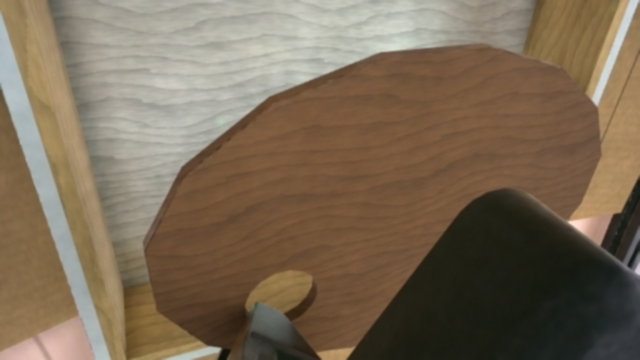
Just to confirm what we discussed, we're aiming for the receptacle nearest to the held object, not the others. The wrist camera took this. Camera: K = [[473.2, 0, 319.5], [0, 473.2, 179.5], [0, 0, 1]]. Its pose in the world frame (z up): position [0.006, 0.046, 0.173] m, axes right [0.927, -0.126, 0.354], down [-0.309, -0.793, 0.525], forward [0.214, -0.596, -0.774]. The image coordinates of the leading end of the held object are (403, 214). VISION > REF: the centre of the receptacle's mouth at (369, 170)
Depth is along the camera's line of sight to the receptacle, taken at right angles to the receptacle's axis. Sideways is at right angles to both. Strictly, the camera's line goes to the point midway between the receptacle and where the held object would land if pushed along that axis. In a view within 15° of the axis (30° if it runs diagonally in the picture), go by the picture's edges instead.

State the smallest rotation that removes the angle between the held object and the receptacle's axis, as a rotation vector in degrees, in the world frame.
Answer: [0, -1, 0]
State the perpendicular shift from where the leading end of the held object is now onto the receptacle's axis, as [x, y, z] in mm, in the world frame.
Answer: [-1.9, 5.9, 0.0]
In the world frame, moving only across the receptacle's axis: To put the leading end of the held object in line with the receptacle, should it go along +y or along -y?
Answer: +y
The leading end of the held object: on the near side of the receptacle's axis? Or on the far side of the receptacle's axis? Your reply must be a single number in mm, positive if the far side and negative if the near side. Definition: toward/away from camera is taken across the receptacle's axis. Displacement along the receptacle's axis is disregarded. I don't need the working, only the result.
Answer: +6.1
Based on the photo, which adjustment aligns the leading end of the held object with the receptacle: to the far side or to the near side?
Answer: near side
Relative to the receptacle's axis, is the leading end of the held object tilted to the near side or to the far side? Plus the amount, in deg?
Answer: 1 degree to the near side
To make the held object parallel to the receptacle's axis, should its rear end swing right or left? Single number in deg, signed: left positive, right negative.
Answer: +1
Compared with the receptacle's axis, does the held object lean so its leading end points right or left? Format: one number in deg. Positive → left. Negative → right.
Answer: +1
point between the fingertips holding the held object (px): (247, 325)
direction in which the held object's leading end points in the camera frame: [-0.38, -0.52, 0.77]
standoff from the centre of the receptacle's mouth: 20.8 mm
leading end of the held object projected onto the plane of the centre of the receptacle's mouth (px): (375, 182)
